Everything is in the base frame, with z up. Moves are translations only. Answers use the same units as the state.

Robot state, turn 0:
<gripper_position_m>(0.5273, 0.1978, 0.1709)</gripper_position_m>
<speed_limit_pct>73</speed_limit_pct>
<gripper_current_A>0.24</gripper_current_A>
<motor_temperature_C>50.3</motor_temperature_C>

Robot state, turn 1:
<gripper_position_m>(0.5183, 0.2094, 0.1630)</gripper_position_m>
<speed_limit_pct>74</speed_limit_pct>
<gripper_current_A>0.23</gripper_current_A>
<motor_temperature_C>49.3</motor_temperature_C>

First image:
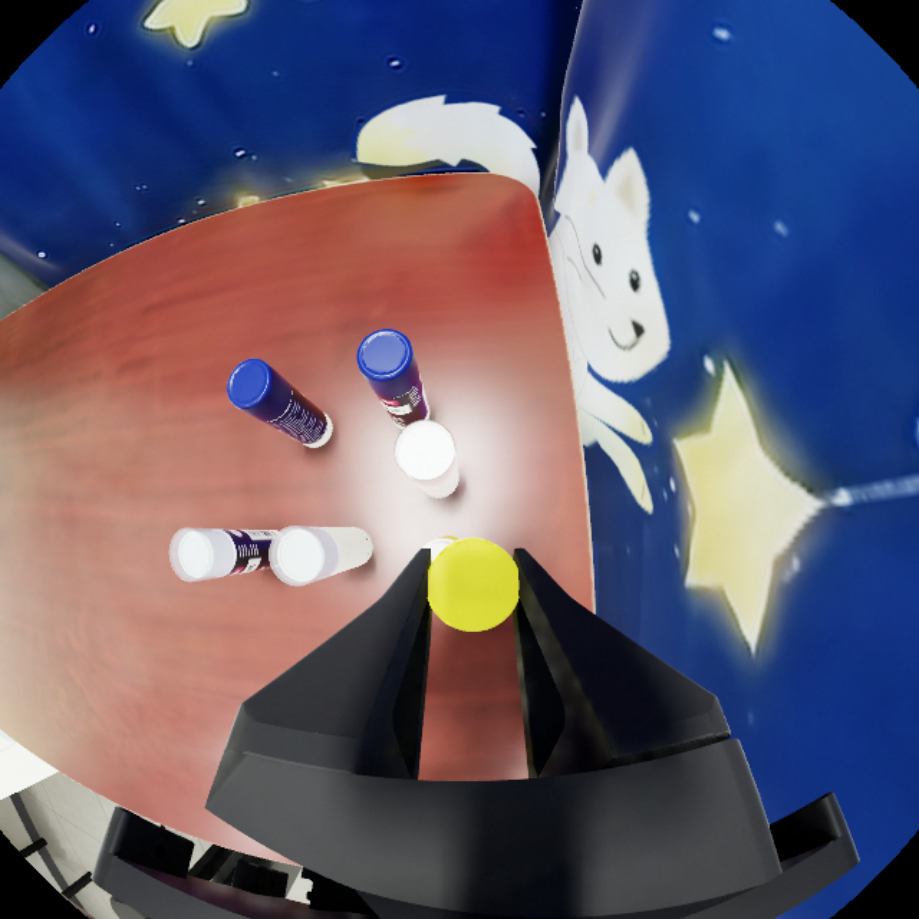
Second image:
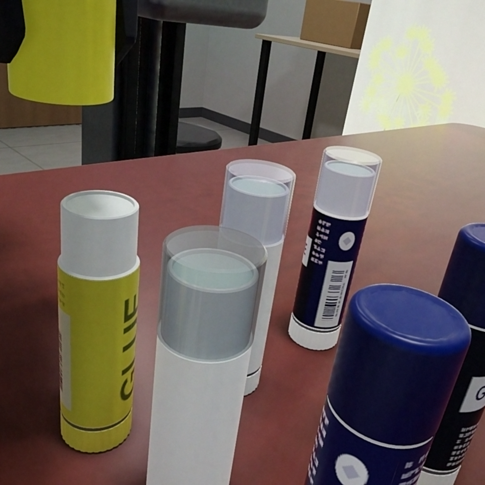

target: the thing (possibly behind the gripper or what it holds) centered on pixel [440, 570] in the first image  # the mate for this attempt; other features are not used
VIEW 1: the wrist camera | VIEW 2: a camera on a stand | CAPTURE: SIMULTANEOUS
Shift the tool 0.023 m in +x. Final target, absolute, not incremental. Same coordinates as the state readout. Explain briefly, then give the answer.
Now at (0.5183, 0.2094, 0.1630)
Move by (0.0230, 0.0000, 0.0000)
x: 0.5183 + 0.0230 = 0.5413
y: 0.2094 + 0.0000 = 0.2094
z: 0.1630 + 0.0000 = 0.1630
So: (0.5413, 0.2094, 0.1630)
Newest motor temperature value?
49.3 C
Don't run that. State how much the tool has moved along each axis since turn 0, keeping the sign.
(-0.0090, 0.0116, -0.0079)
